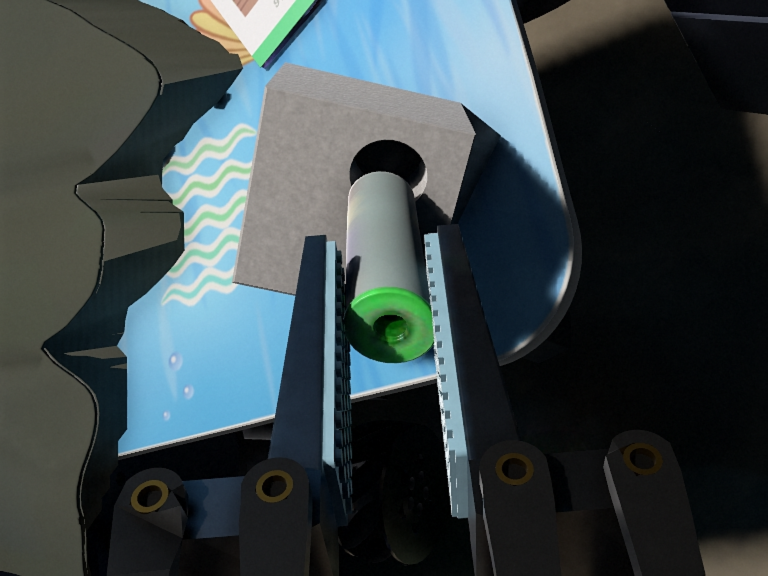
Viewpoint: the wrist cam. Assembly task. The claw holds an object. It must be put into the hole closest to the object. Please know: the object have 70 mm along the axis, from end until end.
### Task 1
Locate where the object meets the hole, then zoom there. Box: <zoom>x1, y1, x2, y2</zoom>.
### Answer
<zoom>250, 60, 520, 330</zoom>
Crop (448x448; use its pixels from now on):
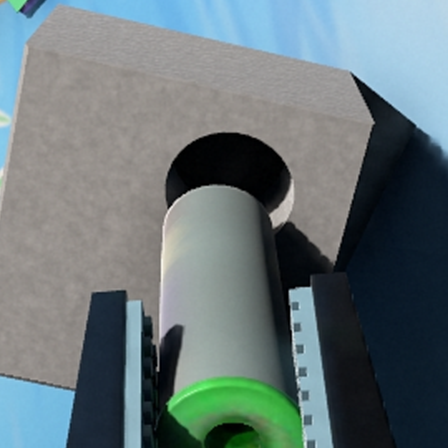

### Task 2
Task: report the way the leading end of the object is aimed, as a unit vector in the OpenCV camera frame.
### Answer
[-0.02, -0.51, 0.86]

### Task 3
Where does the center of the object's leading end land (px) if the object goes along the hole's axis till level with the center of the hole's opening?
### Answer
(218, 222)

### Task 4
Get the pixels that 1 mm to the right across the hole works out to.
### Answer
5.7

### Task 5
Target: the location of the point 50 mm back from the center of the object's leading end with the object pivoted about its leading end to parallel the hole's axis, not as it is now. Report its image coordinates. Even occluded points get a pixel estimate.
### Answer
(217, 329)

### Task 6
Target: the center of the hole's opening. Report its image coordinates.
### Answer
(229, 192)

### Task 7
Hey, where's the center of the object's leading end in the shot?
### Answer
(218, 228)

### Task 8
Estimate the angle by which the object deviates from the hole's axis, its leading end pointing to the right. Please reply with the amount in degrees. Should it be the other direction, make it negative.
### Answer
-1

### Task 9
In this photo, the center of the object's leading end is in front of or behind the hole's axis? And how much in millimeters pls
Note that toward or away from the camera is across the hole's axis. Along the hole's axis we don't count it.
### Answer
behind, 5.5 mm

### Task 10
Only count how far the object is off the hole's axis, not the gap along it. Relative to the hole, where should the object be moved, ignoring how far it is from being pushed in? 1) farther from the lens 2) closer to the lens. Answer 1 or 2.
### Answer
2

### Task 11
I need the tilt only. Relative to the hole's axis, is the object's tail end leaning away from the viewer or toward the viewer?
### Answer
away
